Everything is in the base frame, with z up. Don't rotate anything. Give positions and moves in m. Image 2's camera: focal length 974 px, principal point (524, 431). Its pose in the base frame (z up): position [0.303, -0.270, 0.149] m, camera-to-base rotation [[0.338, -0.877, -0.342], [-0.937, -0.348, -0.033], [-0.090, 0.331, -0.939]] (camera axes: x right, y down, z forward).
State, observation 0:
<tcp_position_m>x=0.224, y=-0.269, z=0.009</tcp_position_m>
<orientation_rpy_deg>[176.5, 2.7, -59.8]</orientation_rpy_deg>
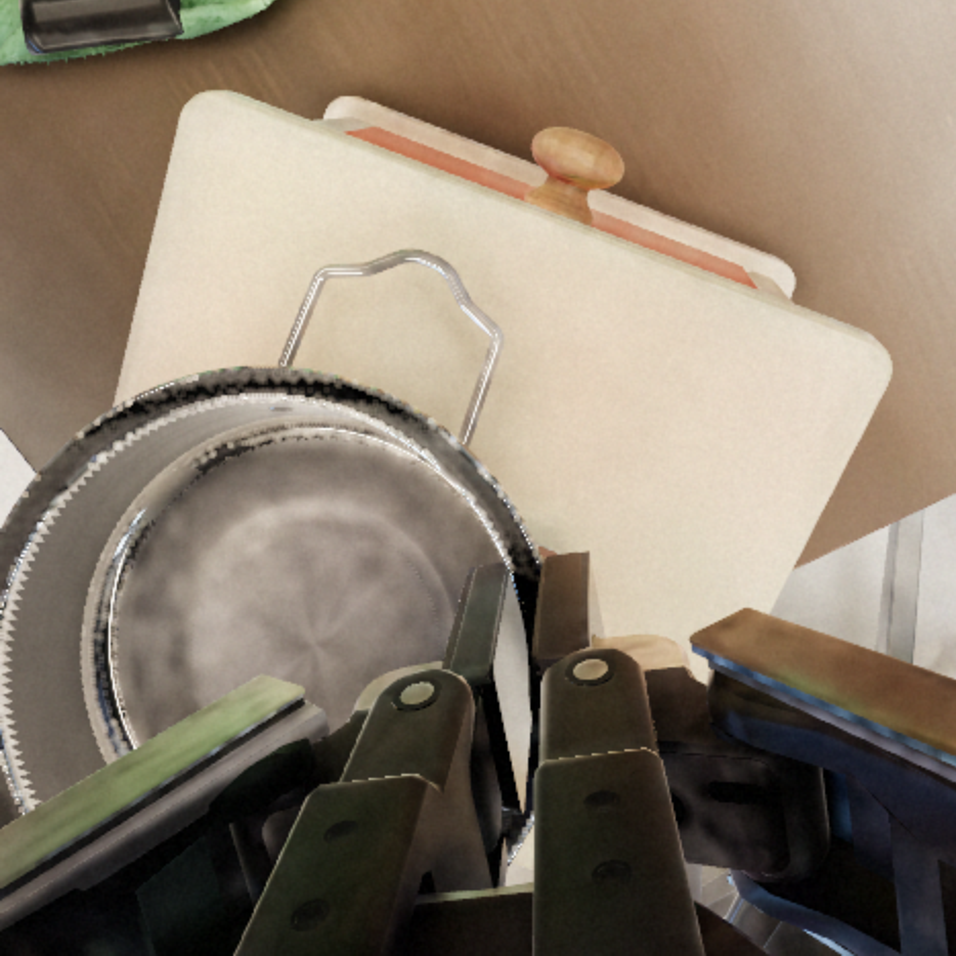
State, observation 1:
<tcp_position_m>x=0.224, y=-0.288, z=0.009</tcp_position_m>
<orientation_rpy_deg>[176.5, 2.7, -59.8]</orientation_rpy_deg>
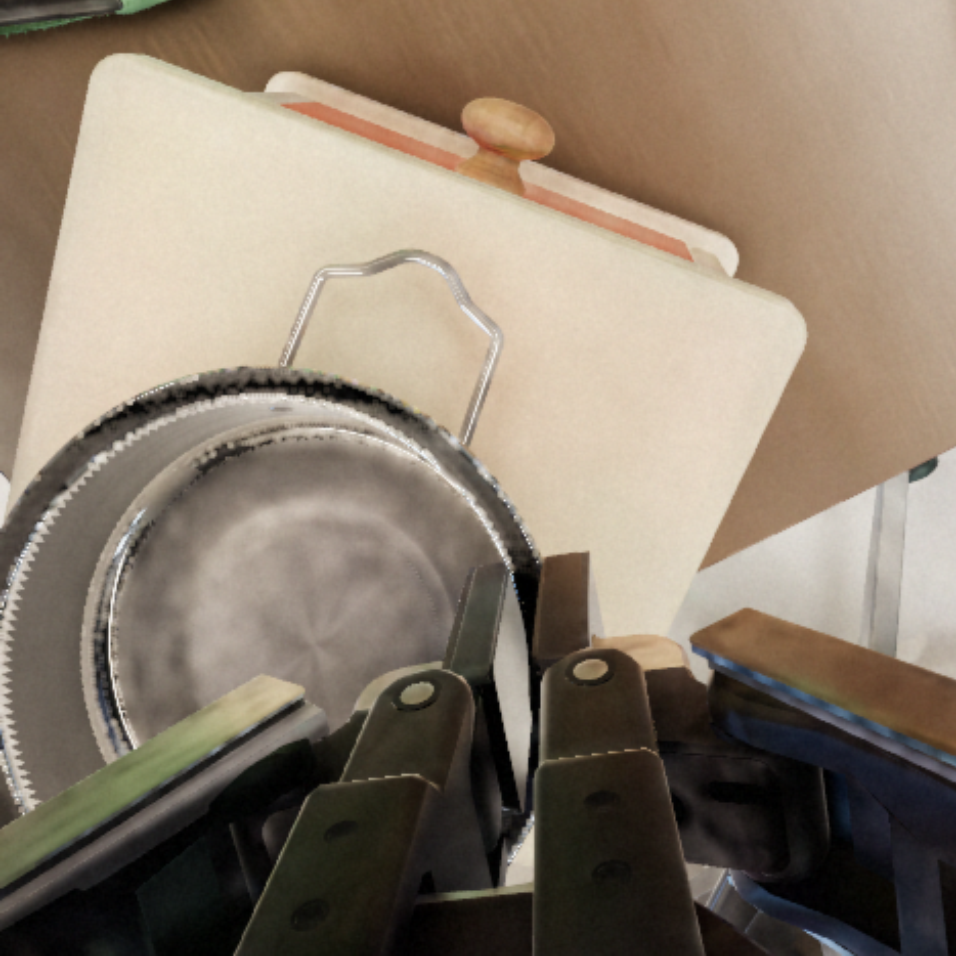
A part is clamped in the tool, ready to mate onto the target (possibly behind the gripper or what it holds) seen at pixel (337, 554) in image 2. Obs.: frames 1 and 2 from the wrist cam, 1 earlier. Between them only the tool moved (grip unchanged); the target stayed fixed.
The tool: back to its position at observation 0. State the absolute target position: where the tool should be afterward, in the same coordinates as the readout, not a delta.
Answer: x=0.224, y=-0.269, z=0.009
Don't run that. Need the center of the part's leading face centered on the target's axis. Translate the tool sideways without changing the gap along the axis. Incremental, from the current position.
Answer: x=0.001, y=0.005, z=0.000
